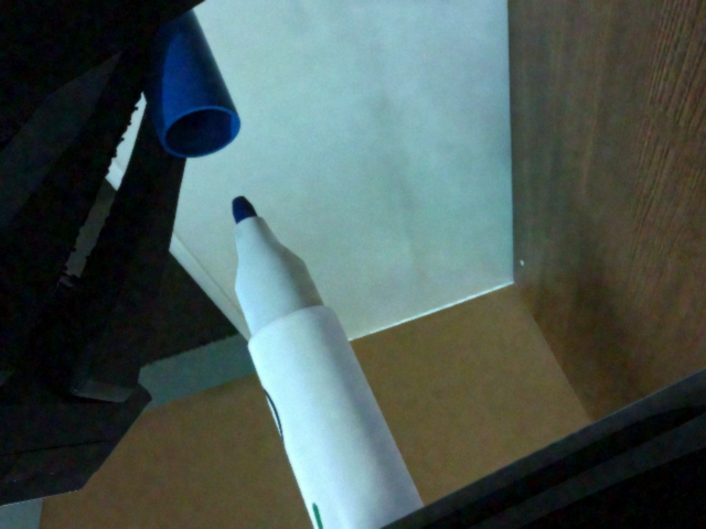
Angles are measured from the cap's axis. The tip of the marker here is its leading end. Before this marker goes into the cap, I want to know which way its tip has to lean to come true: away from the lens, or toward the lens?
Toward the lens
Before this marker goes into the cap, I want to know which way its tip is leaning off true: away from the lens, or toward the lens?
Away from the lens
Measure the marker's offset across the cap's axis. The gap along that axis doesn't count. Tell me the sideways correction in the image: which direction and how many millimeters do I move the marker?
Left, 1.9 mm
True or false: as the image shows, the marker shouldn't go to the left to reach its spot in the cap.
False
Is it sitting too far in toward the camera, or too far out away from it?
Too far out away from it
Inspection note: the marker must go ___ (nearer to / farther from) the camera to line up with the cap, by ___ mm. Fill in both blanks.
Nearer to, 1.7 mm
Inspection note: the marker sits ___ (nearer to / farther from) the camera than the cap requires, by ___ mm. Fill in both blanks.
Farther from, 1.7 mm
